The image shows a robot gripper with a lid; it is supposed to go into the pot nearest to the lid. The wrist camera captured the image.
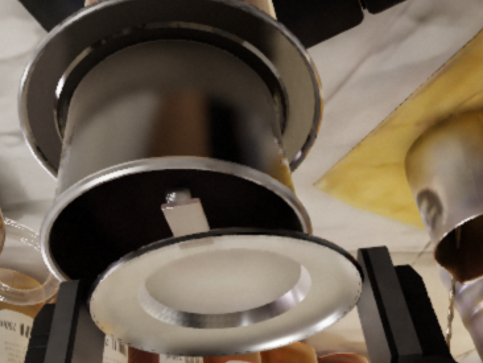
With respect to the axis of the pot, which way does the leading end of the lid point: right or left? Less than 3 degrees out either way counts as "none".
none
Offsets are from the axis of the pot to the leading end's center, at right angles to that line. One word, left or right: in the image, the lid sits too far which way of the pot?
right
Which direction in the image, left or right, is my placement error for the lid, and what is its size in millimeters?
Right, 12 mm
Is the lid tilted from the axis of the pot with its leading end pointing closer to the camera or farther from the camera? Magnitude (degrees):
closer, 3 degrees
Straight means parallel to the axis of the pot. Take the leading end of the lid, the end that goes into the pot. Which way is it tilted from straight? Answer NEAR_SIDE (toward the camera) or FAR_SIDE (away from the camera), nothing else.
NEAR_SIDE
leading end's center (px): (222, 274)
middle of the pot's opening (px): (177, 254)
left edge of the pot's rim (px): (51, 261)
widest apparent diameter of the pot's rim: 254 px
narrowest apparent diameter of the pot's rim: 143 px
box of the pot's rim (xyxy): [48, 169, 302, 313]
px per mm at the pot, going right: 3.6
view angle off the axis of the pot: 57 degrees
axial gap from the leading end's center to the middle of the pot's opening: 8 mm
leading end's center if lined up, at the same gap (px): (178, 279)
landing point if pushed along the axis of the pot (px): (220, 250)
